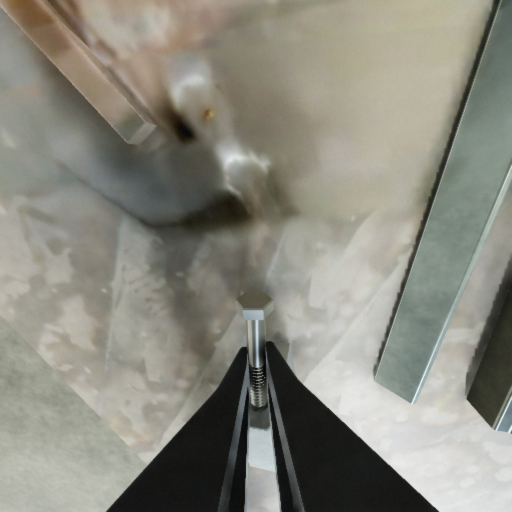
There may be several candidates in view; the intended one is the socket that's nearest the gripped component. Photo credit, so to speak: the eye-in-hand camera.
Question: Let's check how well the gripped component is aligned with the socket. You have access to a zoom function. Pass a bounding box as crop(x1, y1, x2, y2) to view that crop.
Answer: crop(210, 330, 320, 440)
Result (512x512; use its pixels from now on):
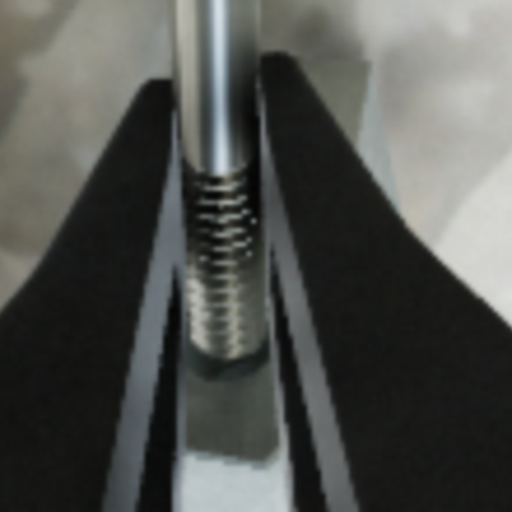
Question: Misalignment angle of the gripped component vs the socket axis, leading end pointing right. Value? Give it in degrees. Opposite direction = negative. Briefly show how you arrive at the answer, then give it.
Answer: Leading end at [228, 328]
30 mm back along its center line: [216, 89]
If it were straight, that would be at [162, 87]
The difference has a component of 51.3 px right
At about 11.24 px/mm, that's 51.3 / 11.24 = 4.6 mm
Its rear end leans asin(4.6 / 30) = 9° that way, so its leading end points left
Final answer: -9
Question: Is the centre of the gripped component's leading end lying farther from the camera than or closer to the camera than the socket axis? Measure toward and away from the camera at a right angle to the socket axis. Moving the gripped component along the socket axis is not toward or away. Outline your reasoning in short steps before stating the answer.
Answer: Leading end at [228, 328], socket at [229, 333]
Gap along the axis ≈ 3.0 mm
Pushed straight in, it lands at [234, 350]
Its miss has a component of 17.9 px closer to the camera
Scale that way ≈ 8.68 px/mm
Offset = 17.9 / 8.68 = 2.1 mm
Final answer: Closer
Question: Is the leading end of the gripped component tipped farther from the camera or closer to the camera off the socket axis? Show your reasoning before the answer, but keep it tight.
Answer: If it were straight, the gripped component would be seen about 41° from end-on
It's seen about 38° from end-on
Its rear end leans 41 - 38 = 3° closer to the camera, so its leading end points farther from the camera
Final answer: Farther
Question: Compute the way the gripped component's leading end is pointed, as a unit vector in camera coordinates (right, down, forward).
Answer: [0.04, 0.93, 0.37]
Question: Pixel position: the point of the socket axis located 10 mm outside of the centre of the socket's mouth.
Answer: [209, 259]
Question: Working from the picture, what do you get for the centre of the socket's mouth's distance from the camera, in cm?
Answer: 13.7 cm
